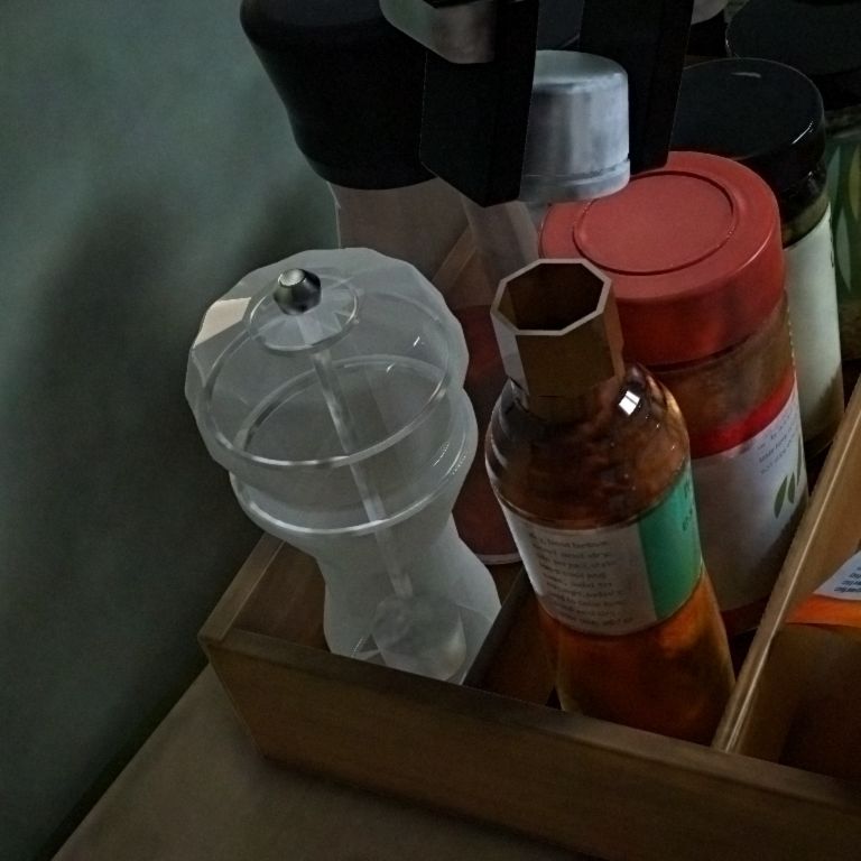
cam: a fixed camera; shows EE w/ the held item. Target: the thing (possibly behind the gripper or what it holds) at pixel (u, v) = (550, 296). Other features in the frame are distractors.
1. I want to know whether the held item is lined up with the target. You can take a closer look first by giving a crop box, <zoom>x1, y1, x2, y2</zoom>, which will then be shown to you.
<zoom>380, 0, 790, 410</zoom>
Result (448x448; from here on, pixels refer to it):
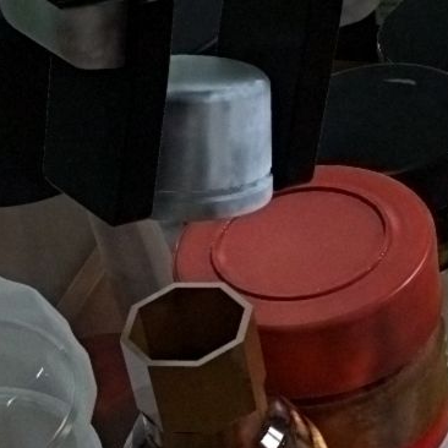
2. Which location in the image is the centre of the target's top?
[186, 323]
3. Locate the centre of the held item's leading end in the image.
[182, 194]
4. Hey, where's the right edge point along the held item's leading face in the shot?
[271, 193]
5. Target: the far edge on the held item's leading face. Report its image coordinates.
[170, 168]
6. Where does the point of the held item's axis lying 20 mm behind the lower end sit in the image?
[185, 73]
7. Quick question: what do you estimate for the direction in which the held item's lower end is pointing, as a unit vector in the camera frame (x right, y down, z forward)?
[0.01, 0.90, 0.44]
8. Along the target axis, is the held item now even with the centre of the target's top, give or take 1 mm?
No
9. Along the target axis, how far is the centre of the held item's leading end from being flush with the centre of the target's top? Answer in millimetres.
30.0 mm
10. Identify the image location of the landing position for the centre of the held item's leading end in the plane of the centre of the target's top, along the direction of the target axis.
[211, 331]
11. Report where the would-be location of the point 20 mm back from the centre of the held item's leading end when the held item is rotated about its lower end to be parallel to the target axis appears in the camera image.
[160, 92]
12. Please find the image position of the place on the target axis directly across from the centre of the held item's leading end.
[155, 187]
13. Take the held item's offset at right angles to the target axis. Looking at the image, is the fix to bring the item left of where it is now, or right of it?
The fix is to bring it left.
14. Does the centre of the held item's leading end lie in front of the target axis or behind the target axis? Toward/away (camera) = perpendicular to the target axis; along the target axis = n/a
In front
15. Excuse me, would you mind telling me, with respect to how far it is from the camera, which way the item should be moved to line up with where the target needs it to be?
Farther from the camera
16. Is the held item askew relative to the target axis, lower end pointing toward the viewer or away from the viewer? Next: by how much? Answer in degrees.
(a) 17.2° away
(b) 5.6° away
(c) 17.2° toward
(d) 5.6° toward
c
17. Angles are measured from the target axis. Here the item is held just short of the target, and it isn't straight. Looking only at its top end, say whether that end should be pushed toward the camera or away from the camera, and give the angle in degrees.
Toward the camera, 17.2°
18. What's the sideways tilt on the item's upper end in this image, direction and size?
Right, 13.0°
